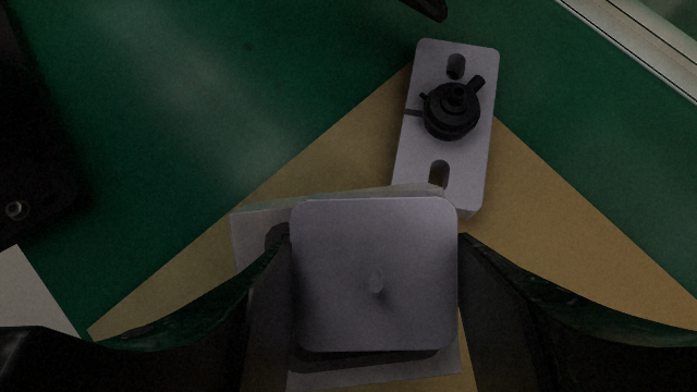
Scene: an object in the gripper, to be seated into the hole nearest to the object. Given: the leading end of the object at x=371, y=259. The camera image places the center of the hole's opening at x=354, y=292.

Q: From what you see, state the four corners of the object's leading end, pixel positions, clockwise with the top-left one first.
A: x=296, y=193, x=444, y=189, x=445, y=324, x=302, y=327
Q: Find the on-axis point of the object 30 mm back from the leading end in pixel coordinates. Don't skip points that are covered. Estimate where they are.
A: x=375, y=284
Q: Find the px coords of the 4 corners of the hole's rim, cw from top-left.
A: x=274, y=234, x=418, y=217, x=432, y=348, x=292, y=364
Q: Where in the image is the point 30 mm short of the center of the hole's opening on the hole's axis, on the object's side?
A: x=356, y=322
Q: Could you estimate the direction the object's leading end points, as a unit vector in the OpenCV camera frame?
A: [0.02, -0.10, 0.99]
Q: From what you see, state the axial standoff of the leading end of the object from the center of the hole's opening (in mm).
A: 4.7 mm
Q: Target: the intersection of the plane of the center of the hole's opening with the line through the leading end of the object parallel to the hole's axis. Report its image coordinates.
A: x=371, y=256
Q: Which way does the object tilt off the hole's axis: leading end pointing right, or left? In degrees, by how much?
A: Right, 1°
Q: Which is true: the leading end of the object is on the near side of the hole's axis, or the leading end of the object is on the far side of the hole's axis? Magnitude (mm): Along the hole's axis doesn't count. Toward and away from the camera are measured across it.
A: Near side, 13.2 mm
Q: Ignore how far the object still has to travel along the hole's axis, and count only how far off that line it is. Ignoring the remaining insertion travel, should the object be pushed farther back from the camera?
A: Yes.
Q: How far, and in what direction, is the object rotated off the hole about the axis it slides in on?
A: 5 degrees clockwise
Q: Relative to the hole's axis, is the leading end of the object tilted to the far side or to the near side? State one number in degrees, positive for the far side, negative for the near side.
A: 0
